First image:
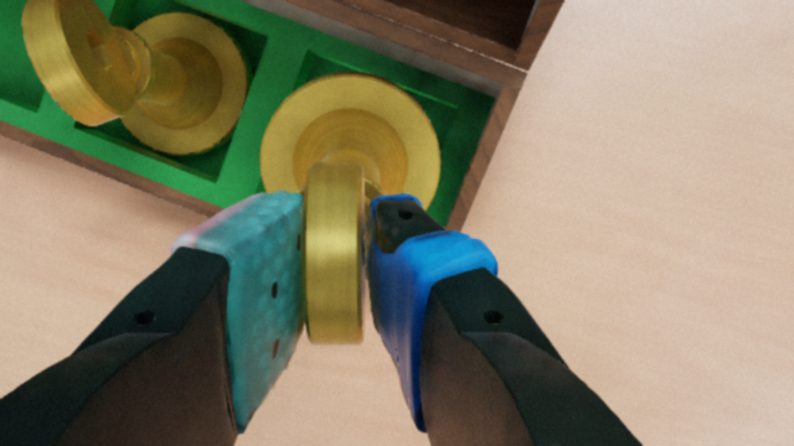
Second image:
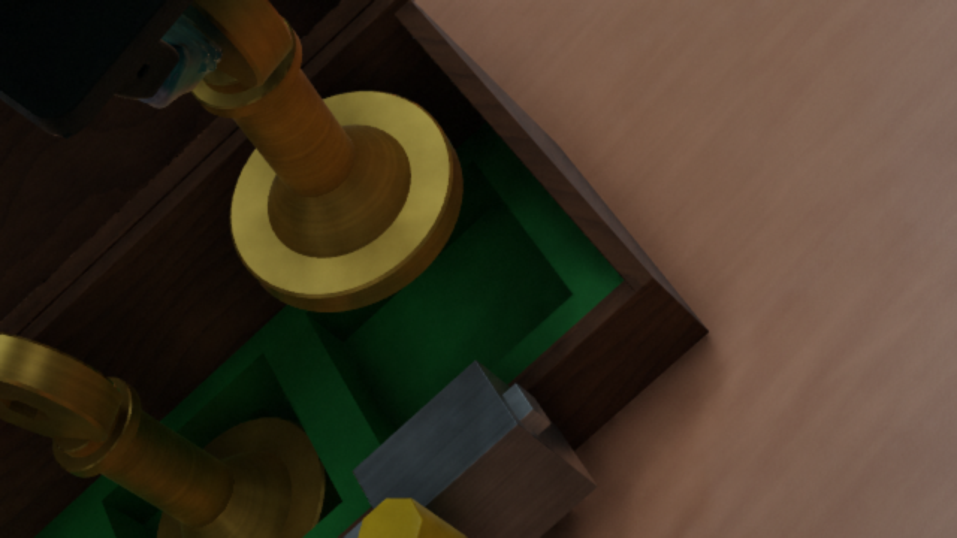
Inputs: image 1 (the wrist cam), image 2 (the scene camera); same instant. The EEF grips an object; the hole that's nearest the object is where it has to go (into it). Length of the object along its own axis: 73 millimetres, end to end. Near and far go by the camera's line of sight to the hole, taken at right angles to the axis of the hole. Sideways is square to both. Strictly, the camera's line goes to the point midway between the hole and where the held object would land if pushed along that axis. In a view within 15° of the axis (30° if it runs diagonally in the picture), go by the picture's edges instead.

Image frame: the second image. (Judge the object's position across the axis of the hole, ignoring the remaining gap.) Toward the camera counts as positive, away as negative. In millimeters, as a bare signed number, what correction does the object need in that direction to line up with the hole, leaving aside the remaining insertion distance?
-1.1
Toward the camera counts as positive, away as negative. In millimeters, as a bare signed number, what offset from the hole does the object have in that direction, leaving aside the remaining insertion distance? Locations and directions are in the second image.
1.1
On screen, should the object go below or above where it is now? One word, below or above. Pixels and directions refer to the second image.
below
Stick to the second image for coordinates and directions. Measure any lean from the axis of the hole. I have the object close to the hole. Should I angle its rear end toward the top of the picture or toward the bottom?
Bottom
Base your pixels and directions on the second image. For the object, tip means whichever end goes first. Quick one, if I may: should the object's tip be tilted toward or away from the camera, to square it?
Toward
